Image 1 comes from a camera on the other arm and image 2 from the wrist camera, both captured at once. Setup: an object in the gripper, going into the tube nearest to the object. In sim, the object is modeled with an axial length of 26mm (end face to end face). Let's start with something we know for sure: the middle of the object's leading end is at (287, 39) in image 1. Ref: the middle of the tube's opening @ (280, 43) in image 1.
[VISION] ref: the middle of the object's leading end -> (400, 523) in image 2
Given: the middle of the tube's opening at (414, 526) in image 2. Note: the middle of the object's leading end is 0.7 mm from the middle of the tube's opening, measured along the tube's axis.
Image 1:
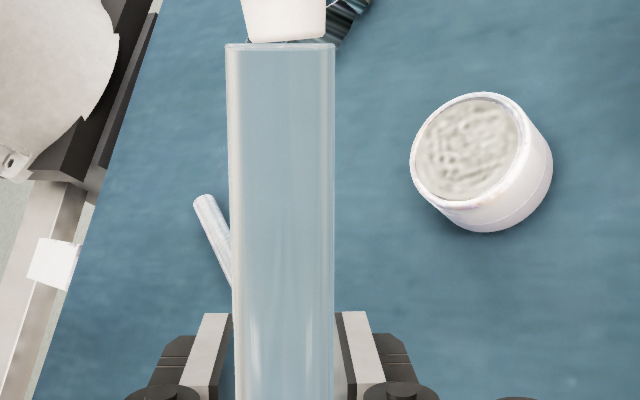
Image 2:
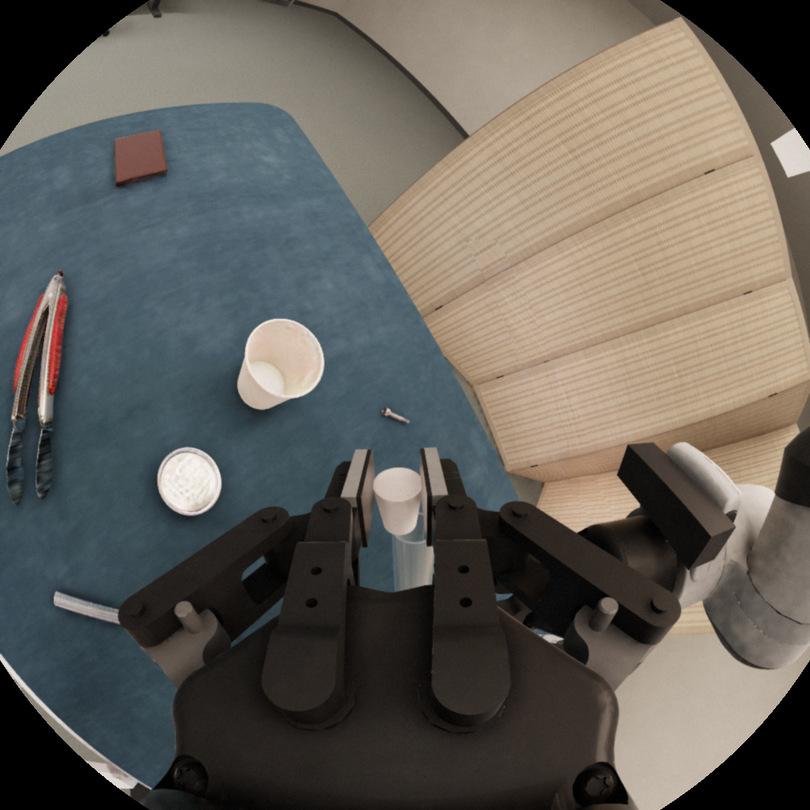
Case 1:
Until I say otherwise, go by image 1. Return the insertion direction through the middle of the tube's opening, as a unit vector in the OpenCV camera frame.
[0.00, 0.98, 0.21]
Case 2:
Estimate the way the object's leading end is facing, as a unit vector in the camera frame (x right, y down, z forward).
[0.09, 0.98, 0.19]
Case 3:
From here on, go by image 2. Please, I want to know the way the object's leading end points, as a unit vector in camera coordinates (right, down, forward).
[0.02, 0.87, 0.50]
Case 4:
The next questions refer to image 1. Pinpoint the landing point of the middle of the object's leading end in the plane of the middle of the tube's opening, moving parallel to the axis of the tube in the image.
(287, 43)
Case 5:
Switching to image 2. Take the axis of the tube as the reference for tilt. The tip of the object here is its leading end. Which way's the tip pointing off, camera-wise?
Away from the camera.
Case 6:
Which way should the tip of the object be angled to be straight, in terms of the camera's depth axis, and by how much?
Toward the camera, 5°
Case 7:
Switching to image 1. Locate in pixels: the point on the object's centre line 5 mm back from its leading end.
(285, 14)
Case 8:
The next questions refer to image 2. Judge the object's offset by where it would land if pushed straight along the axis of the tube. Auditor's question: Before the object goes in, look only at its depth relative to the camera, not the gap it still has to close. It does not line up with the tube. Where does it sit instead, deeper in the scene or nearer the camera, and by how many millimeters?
Deeper in the scene, 1.3 mm
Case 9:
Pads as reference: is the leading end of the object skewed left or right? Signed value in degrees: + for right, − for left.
0
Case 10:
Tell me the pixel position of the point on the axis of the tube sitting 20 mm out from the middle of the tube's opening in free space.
(414, 493)
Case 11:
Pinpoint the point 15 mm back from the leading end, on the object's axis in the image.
(398, 501)
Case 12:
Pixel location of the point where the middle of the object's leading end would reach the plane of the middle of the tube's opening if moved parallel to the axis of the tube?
(400, 524)
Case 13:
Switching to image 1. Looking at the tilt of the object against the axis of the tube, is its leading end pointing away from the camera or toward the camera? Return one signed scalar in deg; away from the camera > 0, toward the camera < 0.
-1
